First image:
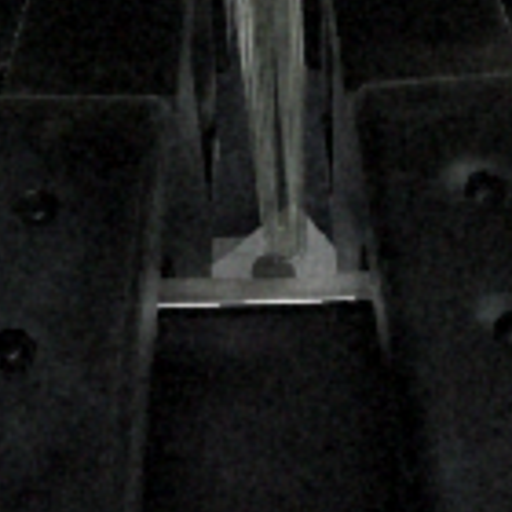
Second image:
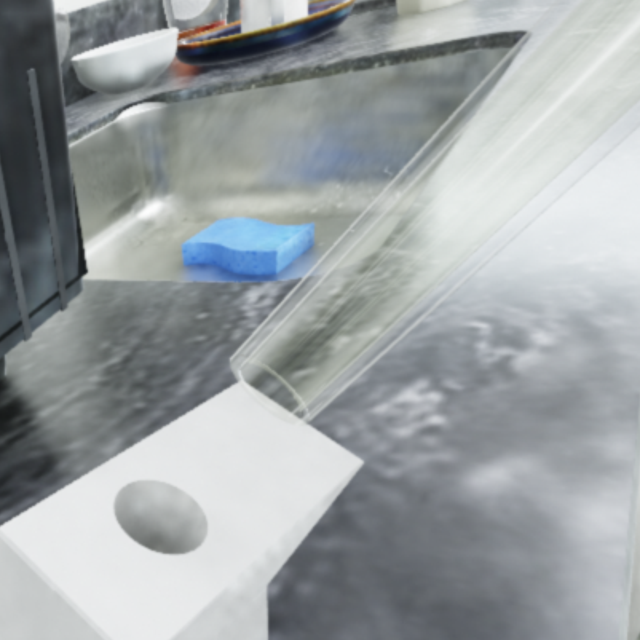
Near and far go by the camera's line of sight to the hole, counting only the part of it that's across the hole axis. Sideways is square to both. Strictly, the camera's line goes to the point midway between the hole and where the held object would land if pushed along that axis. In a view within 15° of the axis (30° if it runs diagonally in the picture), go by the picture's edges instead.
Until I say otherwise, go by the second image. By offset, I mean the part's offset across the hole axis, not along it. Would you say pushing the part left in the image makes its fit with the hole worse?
No
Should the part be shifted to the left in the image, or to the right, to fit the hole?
It should be shifted to the left.
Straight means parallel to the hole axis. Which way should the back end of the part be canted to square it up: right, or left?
It should be canted left.
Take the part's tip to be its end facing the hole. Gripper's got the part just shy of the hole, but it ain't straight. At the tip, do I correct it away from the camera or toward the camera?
Away
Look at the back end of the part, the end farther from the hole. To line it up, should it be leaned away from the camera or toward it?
Toward it
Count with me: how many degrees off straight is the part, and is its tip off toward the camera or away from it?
10 degrees, toward the camera.
